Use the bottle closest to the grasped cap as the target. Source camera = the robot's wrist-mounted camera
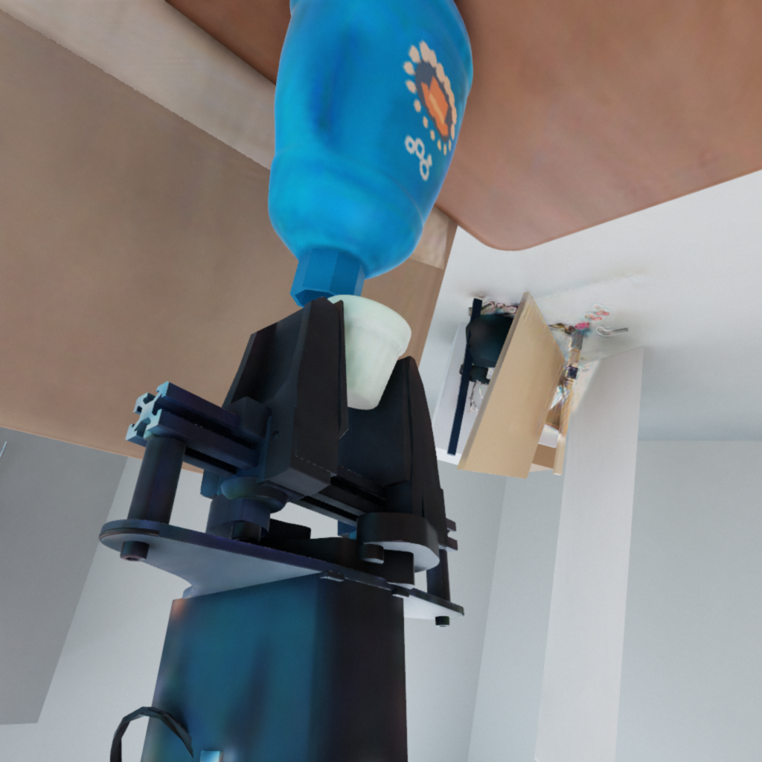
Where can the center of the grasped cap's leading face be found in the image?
(368, 318)

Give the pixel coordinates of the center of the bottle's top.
(323, 303)

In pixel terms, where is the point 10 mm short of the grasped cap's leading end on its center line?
(356, 350)

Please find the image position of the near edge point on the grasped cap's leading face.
(375, 299)

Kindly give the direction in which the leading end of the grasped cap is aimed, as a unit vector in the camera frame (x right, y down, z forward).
[0.31, -0.90, 0.30]

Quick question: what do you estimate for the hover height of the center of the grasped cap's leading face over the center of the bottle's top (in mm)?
5.7

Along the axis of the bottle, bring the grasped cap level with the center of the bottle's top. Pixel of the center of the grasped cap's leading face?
(372, 299)

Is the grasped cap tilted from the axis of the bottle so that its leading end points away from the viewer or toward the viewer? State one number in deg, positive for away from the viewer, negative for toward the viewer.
1

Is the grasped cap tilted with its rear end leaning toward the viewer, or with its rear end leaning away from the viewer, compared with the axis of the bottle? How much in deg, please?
1° toward

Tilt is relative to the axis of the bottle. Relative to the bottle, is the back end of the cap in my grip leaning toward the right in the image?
No

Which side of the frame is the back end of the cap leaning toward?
Left

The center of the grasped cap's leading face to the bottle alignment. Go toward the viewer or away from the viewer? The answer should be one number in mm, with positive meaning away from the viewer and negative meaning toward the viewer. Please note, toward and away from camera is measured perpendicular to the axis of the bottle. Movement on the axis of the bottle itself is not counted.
11.5
